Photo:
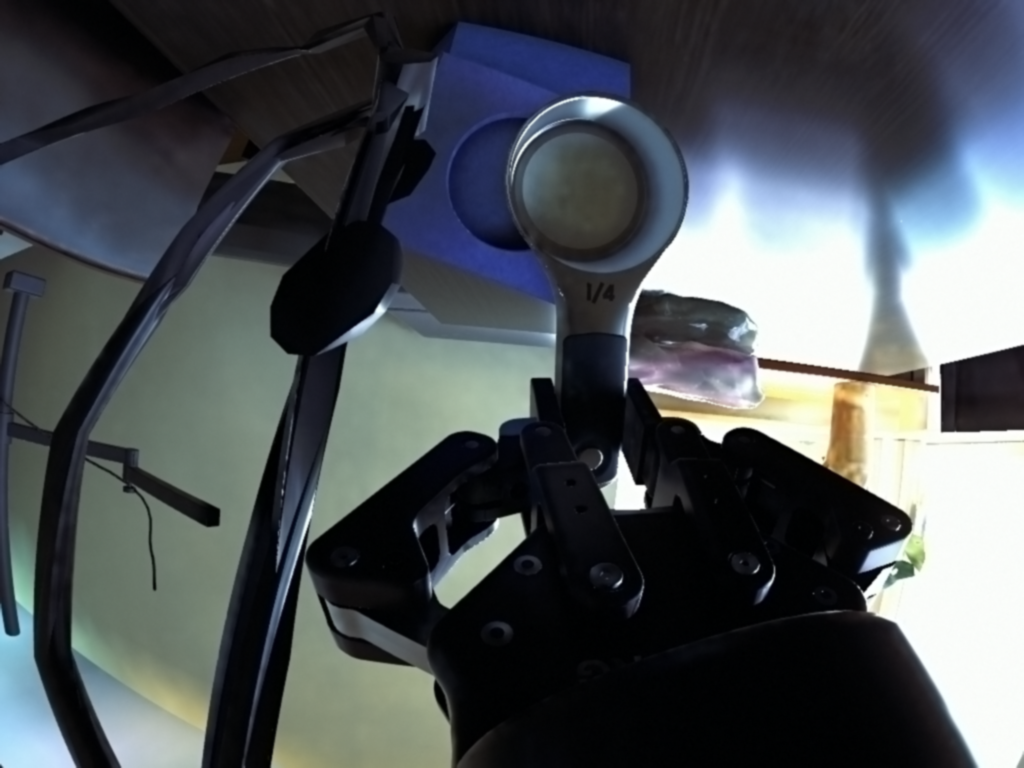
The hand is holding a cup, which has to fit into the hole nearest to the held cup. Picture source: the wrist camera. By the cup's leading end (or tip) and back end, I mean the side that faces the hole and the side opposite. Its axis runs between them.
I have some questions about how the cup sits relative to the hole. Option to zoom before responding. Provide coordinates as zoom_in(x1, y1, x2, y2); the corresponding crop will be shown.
zoom_in(350, 0, 760, 410)
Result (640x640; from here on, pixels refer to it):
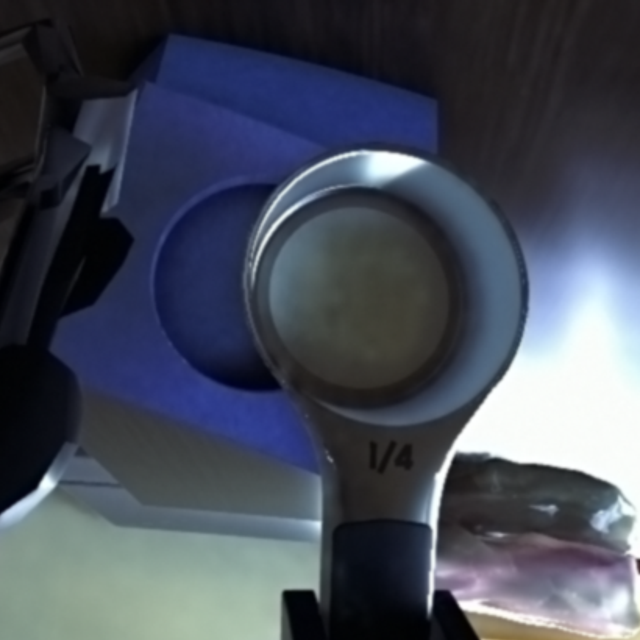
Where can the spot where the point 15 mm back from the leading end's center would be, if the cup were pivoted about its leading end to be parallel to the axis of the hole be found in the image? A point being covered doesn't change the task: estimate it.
(375, 293)
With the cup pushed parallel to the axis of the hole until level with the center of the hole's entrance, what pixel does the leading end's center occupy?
(347, 301)
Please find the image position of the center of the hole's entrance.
(264, 282)
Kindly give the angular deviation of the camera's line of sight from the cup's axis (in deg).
17
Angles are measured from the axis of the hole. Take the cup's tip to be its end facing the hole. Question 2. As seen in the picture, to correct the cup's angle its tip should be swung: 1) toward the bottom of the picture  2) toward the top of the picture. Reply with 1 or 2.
2
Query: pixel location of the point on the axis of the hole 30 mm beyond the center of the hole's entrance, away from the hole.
(275, 270)
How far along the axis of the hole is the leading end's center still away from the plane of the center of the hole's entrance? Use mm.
Can't tell exactly from nearly end-on: roughly 11 to 31 mm. A side view would settle it.
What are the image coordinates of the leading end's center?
(360, 297)
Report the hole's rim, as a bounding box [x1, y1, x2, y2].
[151, 174, 376, 392]
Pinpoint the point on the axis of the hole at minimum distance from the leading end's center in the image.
(270, 276)
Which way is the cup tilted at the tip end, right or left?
Left
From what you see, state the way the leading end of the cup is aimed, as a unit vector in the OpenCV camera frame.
[-0.13, -0.29, 0.95]
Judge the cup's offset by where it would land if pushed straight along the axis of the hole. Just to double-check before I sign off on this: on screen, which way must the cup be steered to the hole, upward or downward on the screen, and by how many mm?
Upward, 4.3 mm
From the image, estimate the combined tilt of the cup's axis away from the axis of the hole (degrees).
5
